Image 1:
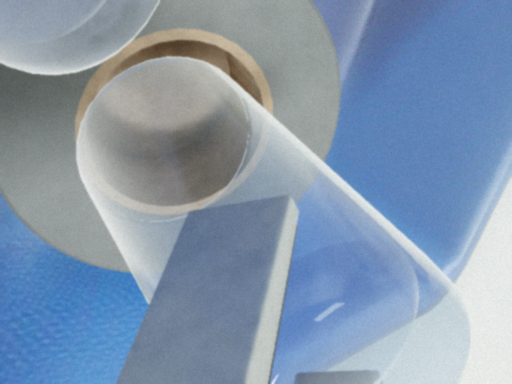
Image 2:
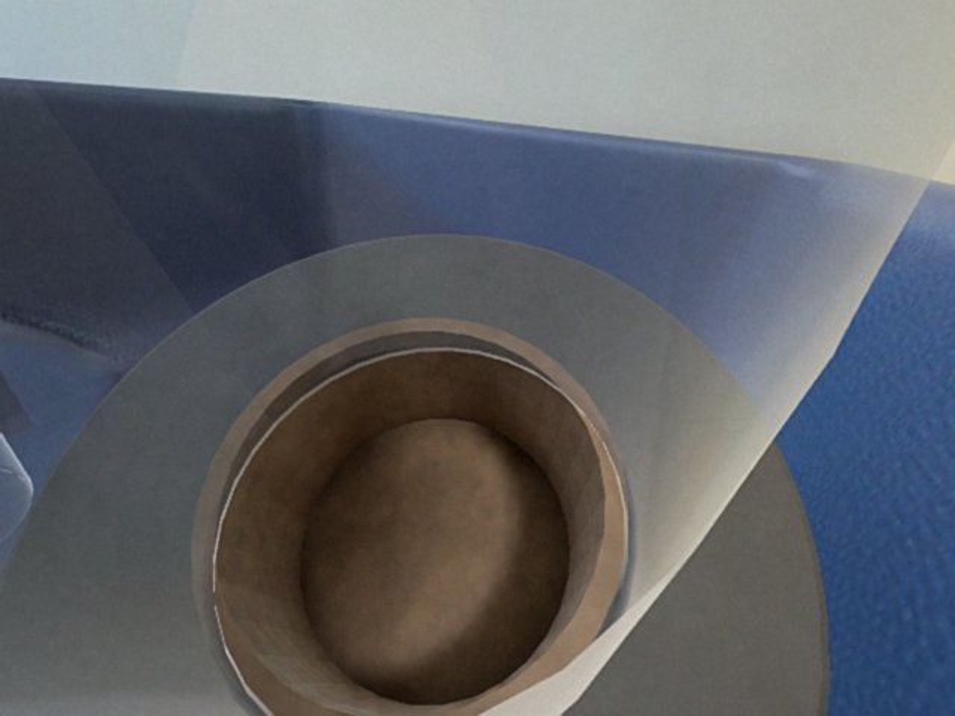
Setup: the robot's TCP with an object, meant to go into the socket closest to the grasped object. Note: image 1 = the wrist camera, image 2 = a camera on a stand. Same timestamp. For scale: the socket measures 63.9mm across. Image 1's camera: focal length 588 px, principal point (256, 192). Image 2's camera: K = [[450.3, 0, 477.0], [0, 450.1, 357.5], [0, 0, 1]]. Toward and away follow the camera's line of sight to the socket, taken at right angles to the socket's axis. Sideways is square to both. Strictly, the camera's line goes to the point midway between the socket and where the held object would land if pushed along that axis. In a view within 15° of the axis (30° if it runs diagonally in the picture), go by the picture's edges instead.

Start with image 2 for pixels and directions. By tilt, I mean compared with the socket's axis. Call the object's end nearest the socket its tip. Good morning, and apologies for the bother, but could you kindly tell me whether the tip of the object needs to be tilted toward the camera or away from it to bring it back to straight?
Away
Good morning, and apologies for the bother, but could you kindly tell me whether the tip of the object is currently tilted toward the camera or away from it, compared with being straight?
Toward
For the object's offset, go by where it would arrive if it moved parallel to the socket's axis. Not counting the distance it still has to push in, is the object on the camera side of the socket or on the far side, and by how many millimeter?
On the camera side, 6.1 mm.
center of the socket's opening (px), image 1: (179, 129)
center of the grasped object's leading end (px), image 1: (168, 144)
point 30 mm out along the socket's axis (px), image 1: (203, 168)
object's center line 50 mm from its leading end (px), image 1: (222, 213)
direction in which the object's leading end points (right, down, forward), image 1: [-0.42, -0.45, 0.79]
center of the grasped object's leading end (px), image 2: (422, 500)
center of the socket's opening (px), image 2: (413, 477)
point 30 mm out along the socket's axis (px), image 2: (377, 383)
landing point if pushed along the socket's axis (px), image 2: (425, 510)
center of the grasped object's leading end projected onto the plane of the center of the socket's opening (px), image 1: (165, 138)
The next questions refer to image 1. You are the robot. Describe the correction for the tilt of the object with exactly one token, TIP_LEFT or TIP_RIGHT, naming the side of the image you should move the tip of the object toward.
TIP_RIGHT
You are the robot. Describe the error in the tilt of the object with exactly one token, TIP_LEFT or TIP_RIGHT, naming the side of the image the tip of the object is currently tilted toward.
TIP_LEFT
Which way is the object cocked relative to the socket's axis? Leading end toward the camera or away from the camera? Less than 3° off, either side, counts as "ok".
ok
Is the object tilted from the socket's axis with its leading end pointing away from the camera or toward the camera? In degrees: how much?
0°
